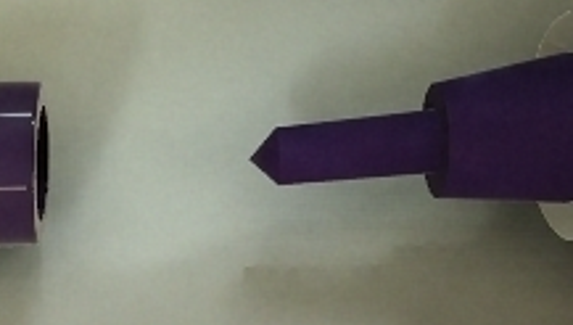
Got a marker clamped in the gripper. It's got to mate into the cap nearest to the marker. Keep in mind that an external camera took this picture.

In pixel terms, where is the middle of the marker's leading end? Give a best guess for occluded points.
(248,159)
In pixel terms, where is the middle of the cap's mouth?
(42,163)
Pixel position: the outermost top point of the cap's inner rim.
(43,105)
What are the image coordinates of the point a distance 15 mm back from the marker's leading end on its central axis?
(487,135)
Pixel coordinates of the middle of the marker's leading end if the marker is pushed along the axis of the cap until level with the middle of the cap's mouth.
(42,164)
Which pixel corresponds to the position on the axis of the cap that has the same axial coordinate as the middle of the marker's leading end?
(248,158)
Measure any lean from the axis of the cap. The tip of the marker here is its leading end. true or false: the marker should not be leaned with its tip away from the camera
true
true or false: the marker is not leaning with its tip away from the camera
false
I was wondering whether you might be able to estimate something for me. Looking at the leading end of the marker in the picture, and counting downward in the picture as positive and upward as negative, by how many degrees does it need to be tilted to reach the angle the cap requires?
-5.0°
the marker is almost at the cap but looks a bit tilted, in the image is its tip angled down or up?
its tip is angled down.
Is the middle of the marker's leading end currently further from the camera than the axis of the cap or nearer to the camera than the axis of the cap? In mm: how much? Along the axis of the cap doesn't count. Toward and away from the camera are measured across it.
Hard to tell from this view: probably between 5.0 mm nearer and 6.0 mm further. A closer look or another angle would help.
